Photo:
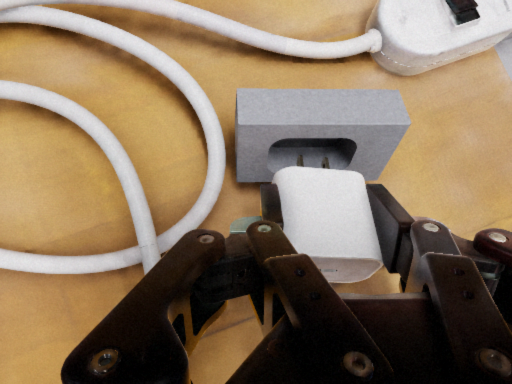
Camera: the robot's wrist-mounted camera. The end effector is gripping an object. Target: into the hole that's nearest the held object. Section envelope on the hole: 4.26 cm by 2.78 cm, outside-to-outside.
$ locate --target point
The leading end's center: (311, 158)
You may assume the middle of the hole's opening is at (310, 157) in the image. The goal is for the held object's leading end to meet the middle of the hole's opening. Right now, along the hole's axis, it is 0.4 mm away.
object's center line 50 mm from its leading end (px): (324, 252)
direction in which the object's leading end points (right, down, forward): [-0.02, -0.83, 0.55]
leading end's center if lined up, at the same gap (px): (310, 157)
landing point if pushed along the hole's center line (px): (311, 157)

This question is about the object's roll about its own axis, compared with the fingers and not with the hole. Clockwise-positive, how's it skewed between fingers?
+8°

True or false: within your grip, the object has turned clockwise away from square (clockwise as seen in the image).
True

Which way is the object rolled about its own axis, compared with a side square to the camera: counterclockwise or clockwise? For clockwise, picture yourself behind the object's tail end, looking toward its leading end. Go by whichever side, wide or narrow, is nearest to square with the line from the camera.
clockwise

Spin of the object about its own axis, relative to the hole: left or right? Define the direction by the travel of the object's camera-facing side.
right

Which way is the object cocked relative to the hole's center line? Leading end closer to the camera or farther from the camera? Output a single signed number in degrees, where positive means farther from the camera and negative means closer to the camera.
+1

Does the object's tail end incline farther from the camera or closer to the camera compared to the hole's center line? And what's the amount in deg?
closer, 1 degree
